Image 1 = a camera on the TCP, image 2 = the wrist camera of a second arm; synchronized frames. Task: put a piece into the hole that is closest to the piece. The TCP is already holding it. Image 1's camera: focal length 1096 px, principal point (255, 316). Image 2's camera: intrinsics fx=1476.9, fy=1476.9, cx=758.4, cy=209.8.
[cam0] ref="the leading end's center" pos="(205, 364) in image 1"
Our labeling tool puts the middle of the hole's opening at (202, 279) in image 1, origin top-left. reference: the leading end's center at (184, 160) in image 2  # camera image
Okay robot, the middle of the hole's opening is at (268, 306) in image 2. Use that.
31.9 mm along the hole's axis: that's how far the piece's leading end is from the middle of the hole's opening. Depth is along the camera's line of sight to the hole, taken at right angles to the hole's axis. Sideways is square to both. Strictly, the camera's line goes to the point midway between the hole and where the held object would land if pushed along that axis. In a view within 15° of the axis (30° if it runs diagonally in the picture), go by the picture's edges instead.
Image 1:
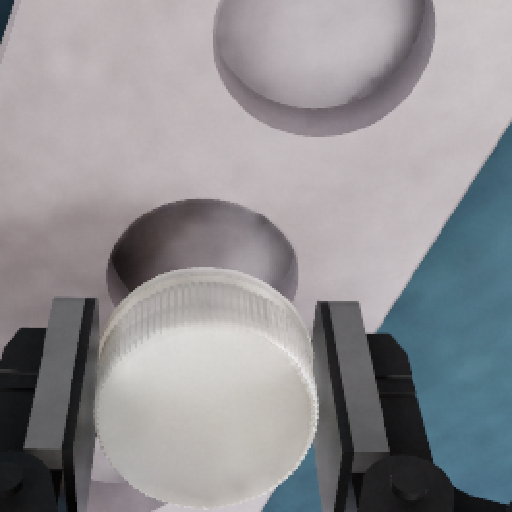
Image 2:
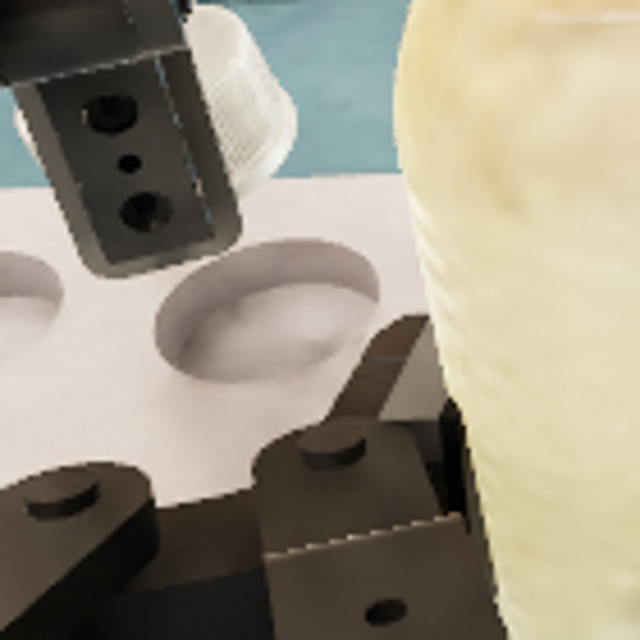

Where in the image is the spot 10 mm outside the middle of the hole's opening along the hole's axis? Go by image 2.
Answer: (254, 260)
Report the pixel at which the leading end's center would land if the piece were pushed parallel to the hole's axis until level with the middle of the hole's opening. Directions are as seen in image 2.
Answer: (233, 315)
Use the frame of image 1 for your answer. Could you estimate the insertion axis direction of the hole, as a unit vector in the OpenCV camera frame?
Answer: [-0.04, -0.62, 0.78]
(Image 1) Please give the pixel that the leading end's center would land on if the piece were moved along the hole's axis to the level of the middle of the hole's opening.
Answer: (204, 256)
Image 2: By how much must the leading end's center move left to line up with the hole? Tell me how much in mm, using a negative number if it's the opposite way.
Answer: -5.7
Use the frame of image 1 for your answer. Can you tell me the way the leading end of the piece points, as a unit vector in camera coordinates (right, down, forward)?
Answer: [-0.05, -0.46, 0.89]
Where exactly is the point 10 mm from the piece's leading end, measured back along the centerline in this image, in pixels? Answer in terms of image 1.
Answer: (206, 395)
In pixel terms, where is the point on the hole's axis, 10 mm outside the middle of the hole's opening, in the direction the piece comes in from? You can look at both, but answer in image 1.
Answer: (203, 311)
